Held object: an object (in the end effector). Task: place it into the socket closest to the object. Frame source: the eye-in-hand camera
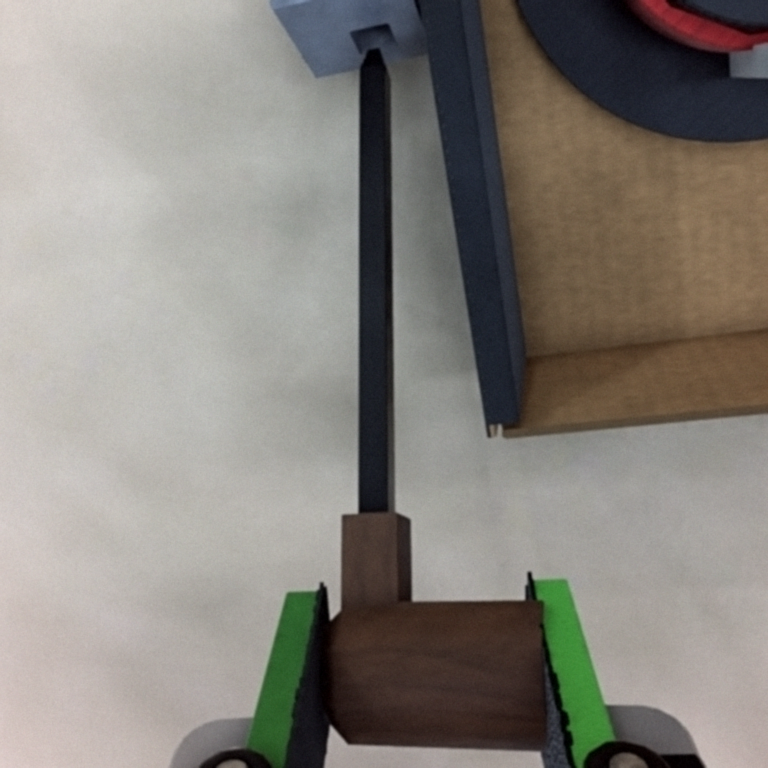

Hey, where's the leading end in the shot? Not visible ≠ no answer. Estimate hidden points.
(374, 52)
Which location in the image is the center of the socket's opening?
(373, 39)
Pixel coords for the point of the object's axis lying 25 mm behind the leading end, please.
(375, 147)
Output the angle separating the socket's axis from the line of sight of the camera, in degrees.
56
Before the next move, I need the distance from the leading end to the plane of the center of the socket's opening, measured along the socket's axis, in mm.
2
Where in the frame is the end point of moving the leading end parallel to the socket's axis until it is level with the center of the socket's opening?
(374, 45)
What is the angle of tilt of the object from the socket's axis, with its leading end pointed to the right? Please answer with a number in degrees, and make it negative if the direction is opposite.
4
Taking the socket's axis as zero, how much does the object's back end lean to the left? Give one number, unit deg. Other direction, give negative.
4
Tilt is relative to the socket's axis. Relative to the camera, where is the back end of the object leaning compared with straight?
Toward the camera
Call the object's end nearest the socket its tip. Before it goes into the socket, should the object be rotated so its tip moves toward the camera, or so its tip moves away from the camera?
It should be rotated so its tip moves toward the camera.
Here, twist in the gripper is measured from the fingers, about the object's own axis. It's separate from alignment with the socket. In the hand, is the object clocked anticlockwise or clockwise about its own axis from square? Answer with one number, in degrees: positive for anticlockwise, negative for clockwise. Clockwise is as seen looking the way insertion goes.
11
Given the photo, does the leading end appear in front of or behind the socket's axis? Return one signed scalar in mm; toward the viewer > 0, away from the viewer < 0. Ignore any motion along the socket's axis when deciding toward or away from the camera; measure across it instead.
-2
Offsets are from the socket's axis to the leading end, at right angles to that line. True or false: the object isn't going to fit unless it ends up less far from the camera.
True
